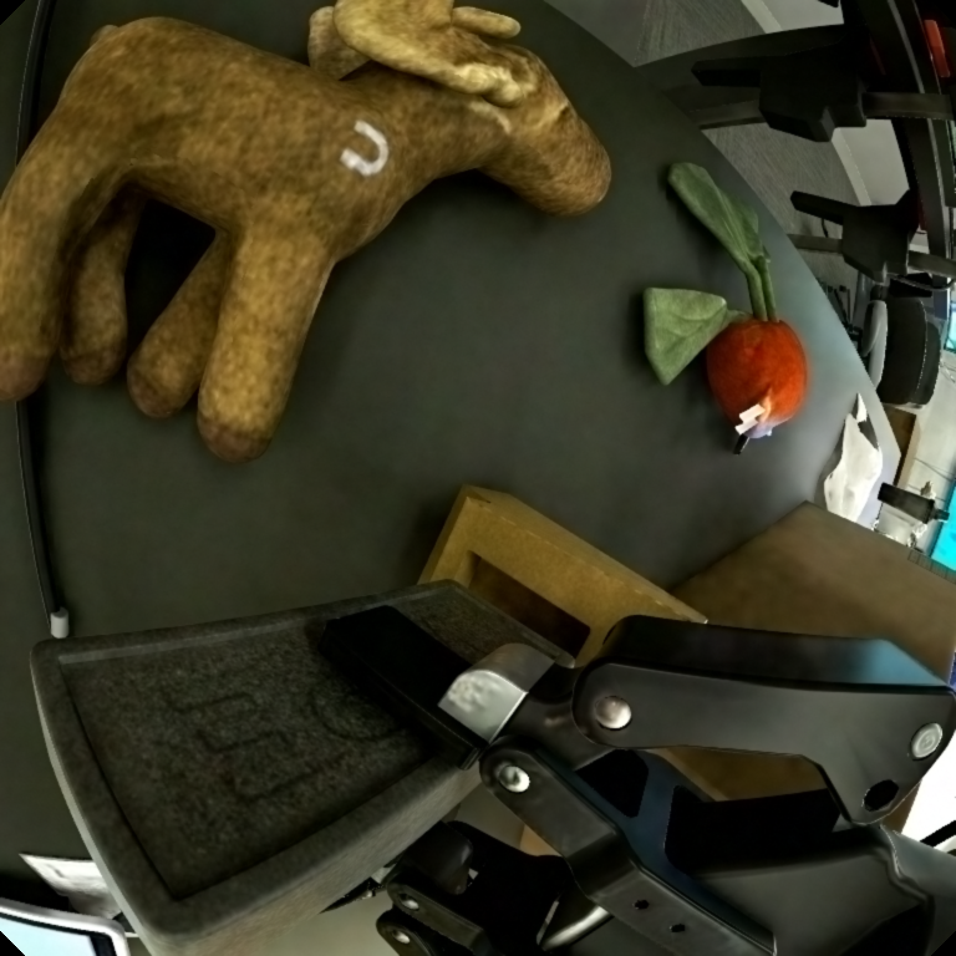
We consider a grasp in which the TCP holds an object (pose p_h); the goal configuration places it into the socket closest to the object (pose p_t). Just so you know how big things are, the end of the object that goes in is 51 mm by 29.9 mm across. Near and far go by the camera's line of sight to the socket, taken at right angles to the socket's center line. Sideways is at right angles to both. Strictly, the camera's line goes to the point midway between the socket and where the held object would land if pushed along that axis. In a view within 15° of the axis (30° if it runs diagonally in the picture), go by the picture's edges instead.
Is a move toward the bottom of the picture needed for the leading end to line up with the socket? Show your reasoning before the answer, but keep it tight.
Leading end at [494, 651], socket at [504, 627]
Gap along the axis ≈ 8.4 mm
Pushed straight in, it lands at [507, 647]
Its miss has a component of 20.6 px toward the bottom of the picture
Scale that way ≈ 2.85 px/mm
Offset = 20.6 / 2.85 = 7.2 mm
So: No

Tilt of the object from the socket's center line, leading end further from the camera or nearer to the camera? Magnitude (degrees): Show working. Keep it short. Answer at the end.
Leading end at [494, 651]
50 mm back along its center line: [398, 702]
If it were straight, that would be at [384, 673]
The difference has a component of 6.9 px nearer to the camera
At about 2.86 px/mm, that's 6.9 / 2.86 = 2.4 mm
Its back end leans asin(2.4 / 50) = 3° that way, so its leading end points further from the camera
So: 3° further

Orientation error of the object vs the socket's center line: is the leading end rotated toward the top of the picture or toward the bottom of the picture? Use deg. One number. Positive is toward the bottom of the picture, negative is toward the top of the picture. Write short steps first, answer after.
Leading end at [494, 651]
50 mm back along its center line: [398, 702]
If it were straight, that would be at [384, 673]
The difference has a component of 29.9 px toward the bottom of the picture
At about 4.04 px/mm, that's 29.9 / 4.04 = 7.4 mm
Its back end leans asin(7.4 / 50) = 9° that way, so its leading end points toward the top of the picture
So: -9
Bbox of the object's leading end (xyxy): [424, 577, 578, 723]
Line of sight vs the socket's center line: 31°
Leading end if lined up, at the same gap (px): [491, 629]
